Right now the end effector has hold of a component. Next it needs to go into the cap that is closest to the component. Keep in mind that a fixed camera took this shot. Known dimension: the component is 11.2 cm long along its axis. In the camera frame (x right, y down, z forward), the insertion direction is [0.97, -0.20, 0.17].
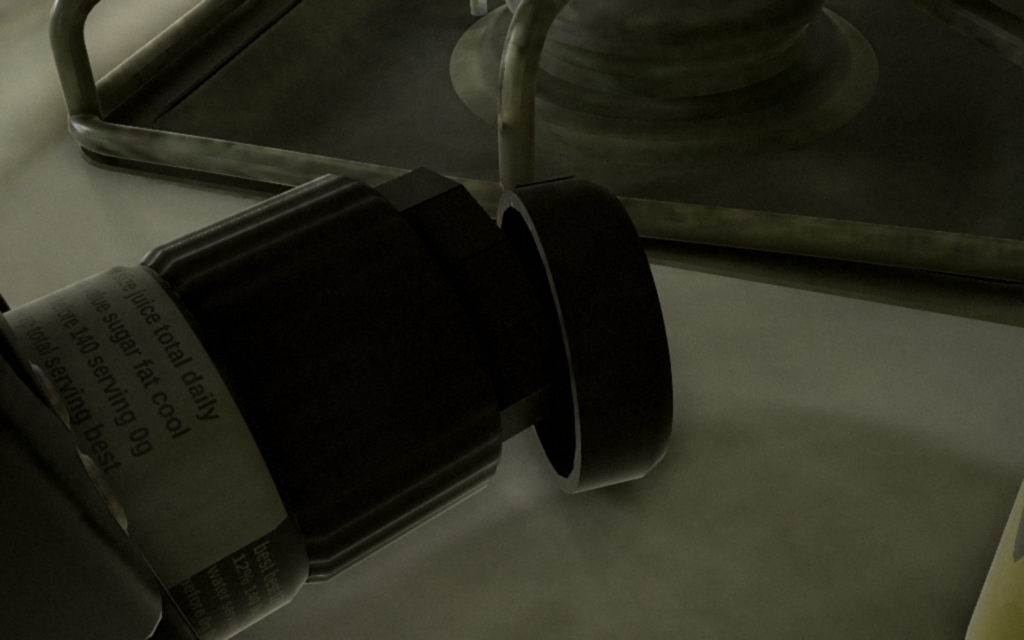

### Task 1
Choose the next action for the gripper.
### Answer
Tilt the component's tail end 15° toward the top of the picture and 16° away from the viewer, pivoting on its leading end. Move the component 7 mm toward the bottom of the picture and 6 mm away from the viewer. Then push it straight in.
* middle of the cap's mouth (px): [534, 342]
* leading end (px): [472, 298]
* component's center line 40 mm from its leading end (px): [180, 446]
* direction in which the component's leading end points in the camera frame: [0.81, -0.43, 0.41]
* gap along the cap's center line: 8 mm
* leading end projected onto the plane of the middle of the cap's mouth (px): [531, 286]
